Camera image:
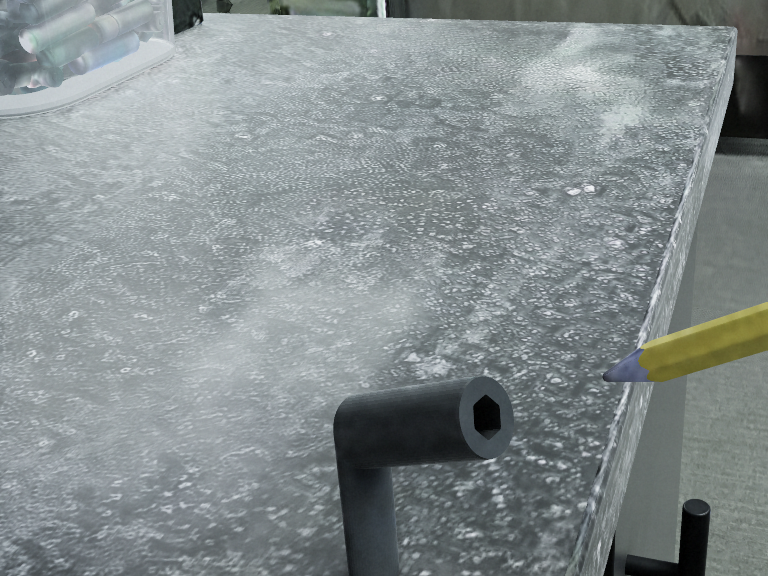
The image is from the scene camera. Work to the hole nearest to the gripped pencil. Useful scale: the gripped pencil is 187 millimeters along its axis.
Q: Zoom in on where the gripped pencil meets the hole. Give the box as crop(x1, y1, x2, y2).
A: crop(388, 196, 768, 576)
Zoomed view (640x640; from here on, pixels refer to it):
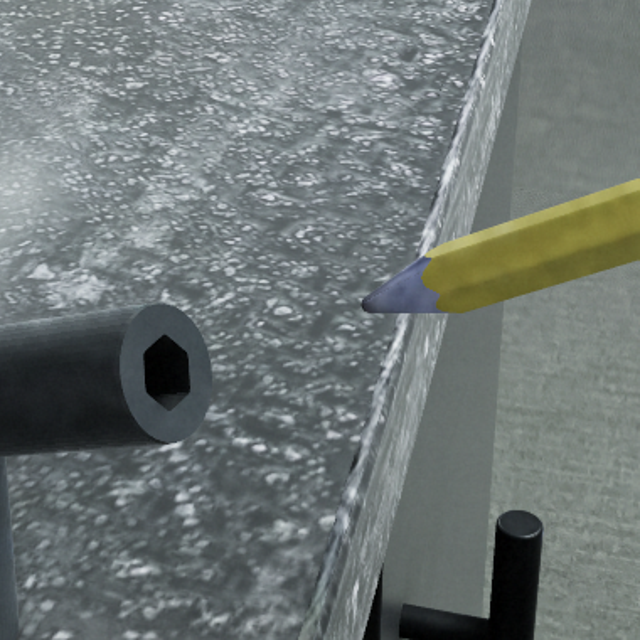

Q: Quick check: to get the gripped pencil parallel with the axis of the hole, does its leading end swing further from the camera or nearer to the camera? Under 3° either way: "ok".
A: ok

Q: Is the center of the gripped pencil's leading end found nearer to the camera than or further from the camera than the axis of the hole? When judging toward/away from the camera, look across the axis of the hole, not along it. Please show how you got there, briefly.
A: Leading end at [364, 306], hole at [167, 372]
Gap along the axis ≈ 25.5 mm
Pushed straight in, it lands at [186, 329]
Its miss has a component of 24.7 px further from the camera
Scale that way ≈ 5.57 px/mm
Offset = 24.7 / 5.57 = 4.4 mm
Final answer: Further

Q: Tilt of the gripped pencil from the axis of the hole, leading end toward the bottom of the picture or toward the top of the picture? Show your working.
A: Leading end at [364, 306]
30 mm back along its center line: [609, 228]
If it were straight, that would be at [618, 272]
The difference has a component of 45.2 px toward the top of the picture
At about 10.28 px/mm, that's 45.2 / 10.28 = 4.4 mm
Its tail end leans asin(4.4 / 30) = 8° that way, so its leading end points toward the bottom of the picture
Final answer: Down

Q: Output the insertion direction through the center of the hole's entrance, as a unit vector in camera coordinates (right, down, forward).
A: [-0.69, 0.17, 0.71]

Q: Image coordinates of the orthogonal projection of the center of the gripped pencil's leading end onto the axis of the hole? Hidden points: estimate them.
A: [346, 352]
